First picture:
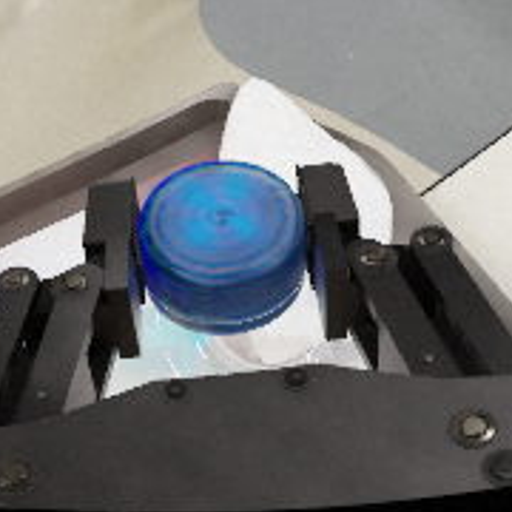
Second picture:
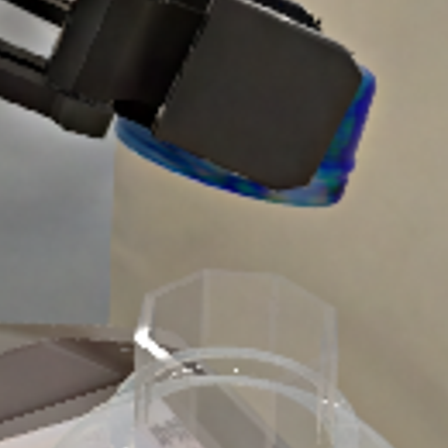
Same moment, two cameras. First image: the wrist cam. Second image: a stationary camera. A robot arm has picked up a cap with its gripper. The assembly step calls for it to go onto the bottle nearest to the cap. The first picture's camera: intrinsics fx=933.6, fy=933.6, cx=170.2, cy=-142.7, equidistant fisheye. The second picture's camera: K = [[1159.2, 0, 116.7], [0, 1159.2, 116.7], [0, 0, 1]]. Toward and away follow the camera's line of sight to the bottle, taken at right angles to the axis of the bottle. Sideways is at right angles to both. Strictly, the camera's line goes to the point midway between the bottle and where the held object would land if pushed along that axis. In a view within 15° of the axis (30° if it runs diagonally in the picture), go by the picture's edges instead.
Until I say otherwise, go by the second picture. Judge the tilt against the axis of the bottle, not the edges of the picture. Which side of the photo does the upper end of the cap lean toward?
The right.
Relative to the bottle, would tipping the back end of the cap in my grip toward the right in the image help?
No
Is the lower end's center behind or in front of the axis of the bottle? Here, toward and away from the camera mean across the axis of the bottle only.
behind
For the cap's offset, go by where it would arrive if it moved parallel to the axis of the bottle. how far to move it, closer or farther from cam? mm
closer, 16.7 mm
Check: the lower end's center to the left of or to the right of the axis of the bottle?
left
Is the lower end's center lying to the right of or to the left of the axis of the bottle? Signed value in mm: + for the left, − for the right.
+2.3
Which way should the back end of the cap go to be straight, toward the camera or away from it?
Toward the camera, by 14°.
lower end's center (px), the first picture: (224, 270)
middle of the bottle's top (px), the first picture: (288, 287)
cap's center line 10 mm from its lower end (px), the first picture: (222, 239)
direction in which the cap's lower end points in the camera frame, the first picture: [0.08, 0.88, 0.47]
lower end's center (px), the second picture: (226, 163)
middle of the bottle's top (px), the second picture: (237, 323)
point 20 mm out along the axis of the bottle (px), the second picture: (244, 180)
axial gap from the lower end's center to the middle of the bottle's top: 13.8 mm
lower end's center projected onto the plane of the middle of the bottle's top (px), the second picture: (223, 252)
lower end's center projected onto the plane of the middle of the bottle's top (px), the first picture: (210, 294)
